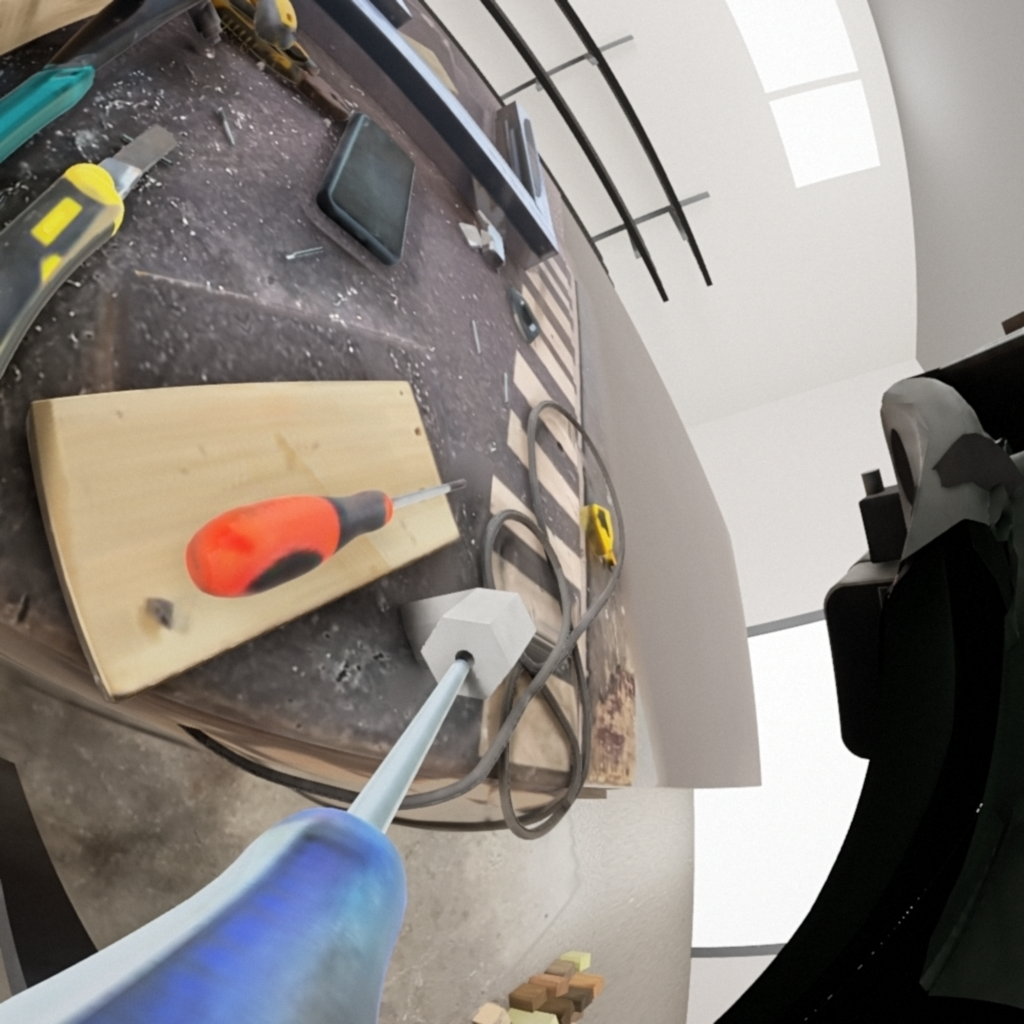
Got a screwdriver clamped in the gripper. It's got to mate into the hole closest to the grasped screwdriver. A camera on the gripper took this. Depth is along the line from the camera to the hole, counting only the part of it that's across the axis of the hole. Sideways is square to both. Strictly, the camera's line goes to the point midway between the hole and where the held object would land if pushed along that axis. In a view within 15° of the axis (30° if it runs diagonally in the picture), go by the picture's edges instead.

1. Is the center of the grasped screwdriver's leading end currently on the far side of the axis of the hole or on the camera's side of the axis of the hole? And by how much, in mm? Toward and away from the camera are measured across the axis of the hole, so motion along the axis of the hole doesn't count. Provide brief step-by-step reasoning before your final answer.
Leading end at [461, 666], hole at [464, 659]
Gap along the axis ≈ 3.3 mm
Pushed straight in, it lands at [463, 663]
Its miss has a component of 3.8 px away from the camera
Scale that way ≈ 2.04 px/mm
Offset = 3.8 / 2.04 = 1.9 mm
Final answer: 1.9 mm to the far side
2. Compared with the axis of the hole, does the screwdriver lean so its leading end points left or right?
left
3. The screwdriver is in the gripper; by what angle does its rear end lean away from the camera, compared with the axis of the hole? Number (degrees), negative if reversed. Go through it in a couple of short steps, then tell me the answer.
If it were straight, the screwdriver would be seen about 32° from end-on
It's seen about 16° from end-on
Its rear end leans 32 - 16 = 16° towards the camera, so its leading end points away from the camera
Final answer: -16
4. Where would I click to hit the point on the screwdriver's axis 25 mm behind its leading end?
[452, 683]
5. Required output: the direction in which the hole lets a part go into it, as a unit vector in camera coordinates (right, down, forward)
[0.26, -0.12, 0.96]
